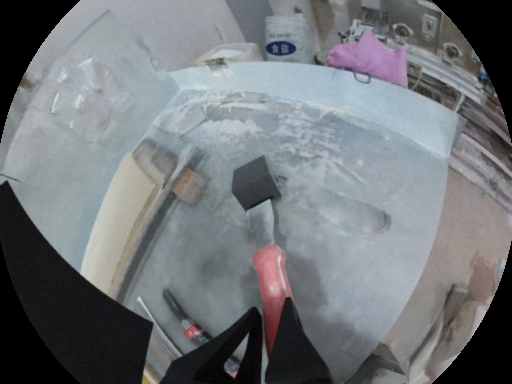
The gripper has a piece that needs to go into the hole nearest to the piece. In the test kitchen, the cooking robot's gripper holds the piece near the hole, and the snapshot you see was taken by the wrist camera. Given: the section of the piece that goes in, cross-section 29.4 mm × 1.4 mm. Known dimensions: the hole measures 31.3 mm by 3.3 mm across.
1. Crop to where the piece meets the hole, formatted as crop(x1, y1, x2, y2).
crop(170, 150, 340, 320)
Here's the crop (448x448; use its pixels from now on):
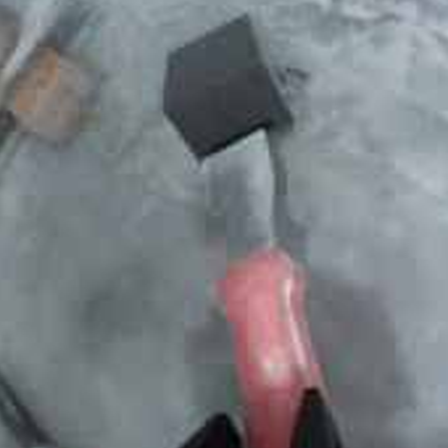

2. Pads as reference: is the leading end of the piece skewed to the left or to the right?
Left

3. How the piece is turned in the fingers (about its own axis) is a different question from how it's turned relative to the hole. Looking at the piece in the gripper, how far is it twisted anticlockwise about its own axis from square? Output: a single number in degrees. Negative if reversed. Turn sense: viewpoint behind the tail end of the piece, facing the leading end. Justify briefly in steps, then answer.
Across its leading end, its midline runs from (204, 161) to (262, 128)
Square in the fingers, that would run from (201, 158) to (265, 132)
So it's rolled about 10° anticlockwise
Final answer: 10

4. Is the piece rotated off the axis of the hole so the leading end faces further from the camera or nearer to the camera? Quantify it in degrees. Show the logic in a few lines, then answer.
If it were straight, the piece would be seen about 36° from end-on
It's seen about 45° from end-on
Its tail end leans 45 - 36 = 9° further from the camera, so its leading end points nearer to the camera
Final answer: 9° nearer

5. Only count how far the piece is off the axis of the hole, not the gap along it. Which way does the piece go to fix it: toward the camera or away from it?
Away from the camera, 6.4 mm.

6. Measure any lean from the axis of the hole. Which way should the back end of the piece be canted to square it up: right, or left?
It should be canted left.

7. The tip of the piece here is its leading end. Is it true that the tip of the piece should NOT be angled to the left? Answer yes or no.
yes
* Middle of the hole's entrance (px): (240, 137)
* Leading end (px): (232, 145)
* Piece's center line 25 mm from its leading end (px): (241, 192)
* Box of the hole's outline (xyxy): [210, 121, 272, 152]
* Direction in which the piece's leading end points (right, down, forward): [-0.12, -0.65, 0.75]
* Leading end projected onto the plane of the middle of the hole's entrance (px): (230, 126)
